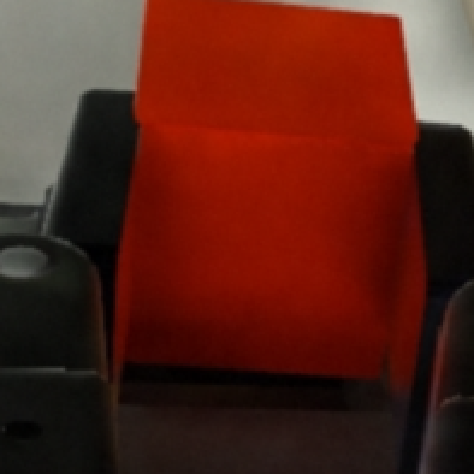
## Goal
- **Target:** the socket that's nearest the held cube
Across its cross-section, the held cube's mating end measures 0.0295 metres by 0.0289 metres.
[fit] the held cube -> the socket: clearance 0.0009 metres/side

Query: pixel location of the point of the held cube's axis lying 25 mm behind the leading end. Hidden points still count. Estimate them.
[273, 102]

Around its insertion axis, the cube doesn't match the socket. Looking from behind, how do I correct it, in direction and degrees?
Counter-clockwise by 4.2°

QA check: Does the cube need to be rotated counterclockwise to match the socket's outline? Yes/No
Yes

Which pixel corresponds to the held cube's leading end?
[247, 290]

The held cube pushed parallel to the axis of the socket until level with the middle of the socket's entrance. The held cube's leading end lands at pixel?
[239, 363]

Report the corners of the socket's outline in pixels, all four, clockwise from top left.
[105, 302], [350, 313], [395, 413], [114, 404]

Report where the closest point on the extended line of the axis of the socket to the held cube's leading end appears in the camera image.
[250, 283]

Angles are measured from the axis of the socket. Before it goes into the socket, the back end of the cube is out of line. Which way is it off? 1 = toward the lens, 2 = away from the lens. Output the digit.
1

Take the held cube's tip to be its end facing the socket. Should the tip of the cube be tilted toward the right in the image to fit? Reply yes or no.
yes

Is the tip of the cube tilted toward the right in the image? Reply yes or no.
no

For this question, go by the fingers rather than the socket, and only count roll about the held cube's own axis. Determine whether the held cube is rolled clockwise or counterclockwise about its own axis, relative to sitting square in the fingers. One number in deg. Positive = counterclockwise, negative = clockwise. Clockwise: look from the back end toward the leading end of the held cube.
1.8

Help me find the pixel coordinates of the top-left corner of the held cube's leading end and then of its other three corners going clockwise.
[126, 207], [365, 228], [380, 382], [110, 362]

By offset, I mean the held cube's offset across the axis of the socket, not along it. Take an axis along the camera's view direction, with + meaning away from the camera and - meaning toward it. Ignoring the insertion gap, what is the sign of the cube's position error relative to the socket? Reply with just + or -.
-

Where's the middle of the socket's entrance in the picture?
[242, 355]

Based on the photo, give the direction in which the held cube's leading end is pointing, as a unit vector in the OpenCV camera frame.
[-0.18, 0.85, 0.49]

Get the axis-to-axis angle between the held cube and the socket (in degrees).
16.9°
